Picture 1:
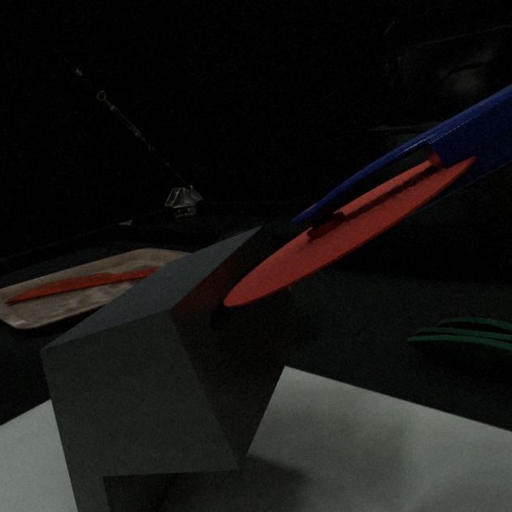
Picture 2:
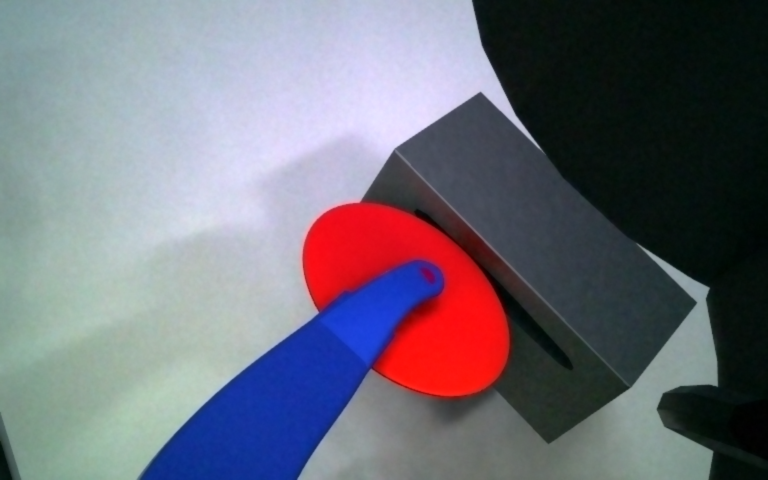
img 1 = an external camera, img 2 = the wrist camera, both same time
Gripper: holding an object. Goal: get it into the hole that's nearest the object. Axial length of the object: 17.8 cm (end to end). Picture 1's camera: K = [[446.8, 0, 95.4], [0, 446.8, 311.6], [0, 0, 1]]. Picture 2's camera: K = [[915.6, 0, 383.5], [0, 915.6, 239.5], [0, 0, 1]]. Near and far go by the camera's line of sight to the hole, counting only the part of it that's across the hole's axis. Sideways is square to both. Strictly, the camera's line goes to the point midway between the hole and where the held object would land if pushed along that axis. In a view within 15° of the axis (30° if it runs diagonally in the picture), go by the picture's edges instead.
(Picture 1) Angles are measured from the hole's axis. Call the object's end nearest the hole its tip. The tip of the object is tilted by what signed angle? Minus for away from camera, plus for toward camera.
+8°
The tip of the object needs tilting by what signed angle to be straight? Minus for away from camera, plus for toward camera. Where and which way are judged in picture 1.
-8°
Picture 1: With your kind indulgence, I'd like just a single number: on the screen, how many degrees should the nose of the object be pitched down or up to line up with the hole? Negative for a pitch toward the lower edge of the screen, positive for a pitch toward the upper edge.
+14°
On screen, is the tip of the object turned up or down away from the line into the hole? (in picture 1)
down
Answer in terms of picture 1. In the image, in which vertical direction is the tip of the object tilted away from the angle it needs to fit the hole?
Down
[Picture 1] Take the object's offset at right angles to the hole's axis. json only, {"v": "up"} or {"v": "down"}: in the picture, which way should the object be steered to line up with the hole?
{"v": "up"}
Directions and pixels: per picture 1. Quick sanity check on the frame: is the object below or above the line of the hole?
Below
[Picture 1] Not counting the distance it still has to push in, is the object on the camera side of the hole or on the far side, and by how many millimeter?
On the camera side, 18.8 mm.
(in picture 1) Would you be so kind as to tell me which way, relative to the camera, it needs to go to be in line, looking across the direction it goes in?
Away from the camera
